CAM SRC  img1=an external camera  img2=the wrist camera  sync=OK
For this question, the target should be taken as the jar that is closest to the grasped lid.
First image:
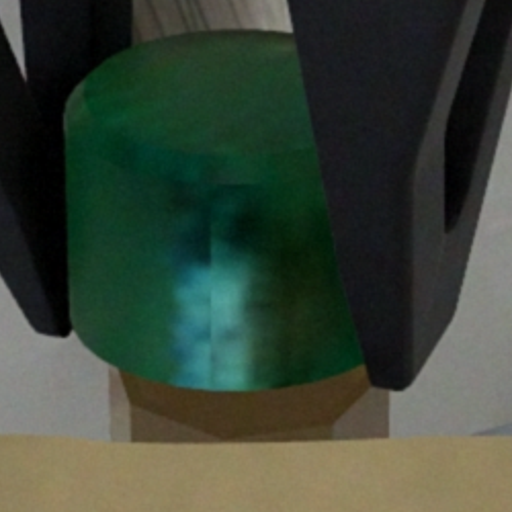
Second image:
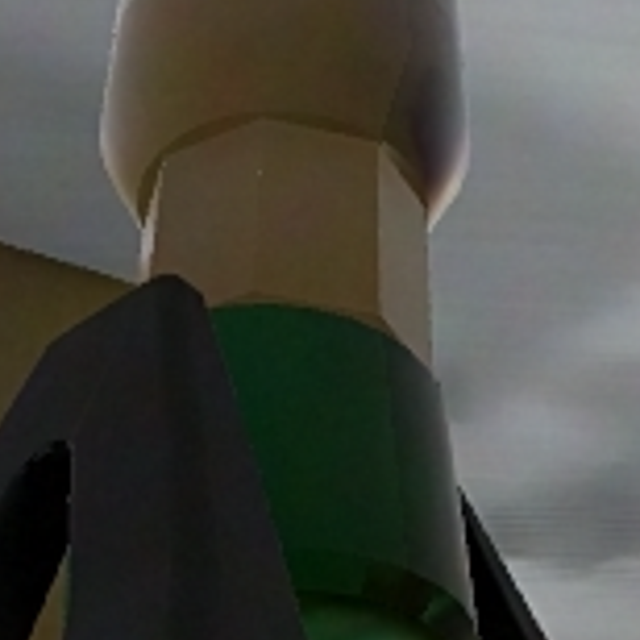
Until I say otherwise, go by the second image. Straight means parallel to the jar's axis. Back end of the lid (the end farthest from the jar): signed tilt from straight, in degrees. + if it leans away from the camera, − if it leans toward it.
-8°
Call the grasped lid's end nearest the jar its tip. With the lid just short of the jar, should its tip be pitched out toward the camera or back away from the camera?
Out toward the camera
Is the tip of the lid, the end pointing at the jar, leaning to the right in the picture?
No
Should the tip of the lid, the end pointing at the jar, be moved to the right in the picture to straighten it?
Yes
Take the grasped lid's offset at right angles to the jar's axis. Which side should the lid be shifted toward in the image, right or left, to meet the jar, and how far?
Right, 0.8 mm
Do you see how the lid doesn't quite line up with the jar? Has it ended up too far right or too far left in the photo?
It's ended up too far left.
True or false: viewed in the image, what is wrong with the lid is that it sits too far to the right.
False
